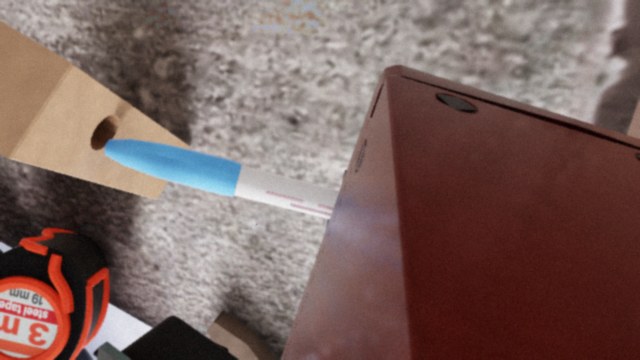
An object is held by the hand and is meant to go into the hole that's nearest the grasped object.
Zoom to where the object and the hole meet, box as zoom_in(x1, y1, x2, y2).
zoom_in(30, 70, 210, 250)
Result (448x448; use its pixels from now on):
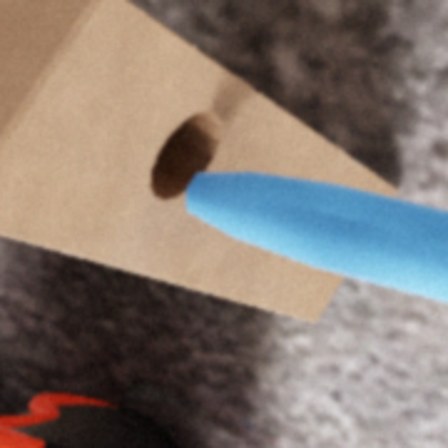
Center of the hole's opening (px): x=187, y=155
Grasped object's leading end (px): x=185, y=190
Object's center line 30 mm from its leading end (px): x=393, y=243
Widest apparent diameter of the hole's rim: 102 px
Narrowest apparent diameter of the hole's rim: 49 px
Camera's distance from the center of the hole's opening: 20.3 cm
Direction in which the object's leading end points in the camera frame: [-0.96, -0.25, -0.12]
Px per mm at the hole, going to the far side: 3.4
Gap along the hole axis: 2 mm
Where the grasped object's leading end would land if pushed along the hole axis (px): x=176, y=184
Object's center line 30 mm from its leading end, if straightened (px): x=360, y=295
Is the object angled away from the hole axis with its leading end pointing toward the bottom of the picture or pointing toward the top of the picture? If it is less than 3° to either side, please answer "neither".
Down
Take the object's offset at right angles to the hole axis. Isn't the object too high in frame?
No
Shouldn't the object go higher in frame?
Yes
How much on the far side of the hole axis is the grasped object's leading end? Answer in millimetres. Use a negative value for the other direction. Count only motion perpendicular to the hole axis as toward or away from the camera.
2
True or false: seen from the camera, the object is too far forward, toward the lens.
False
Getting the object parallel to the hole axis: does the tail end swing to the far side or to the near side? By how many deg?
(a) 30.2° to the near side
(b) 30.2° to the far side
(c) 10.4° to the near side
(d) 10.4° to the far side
c
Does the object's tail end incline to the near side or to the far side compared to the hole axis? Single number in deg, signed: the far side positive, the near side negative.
10.4
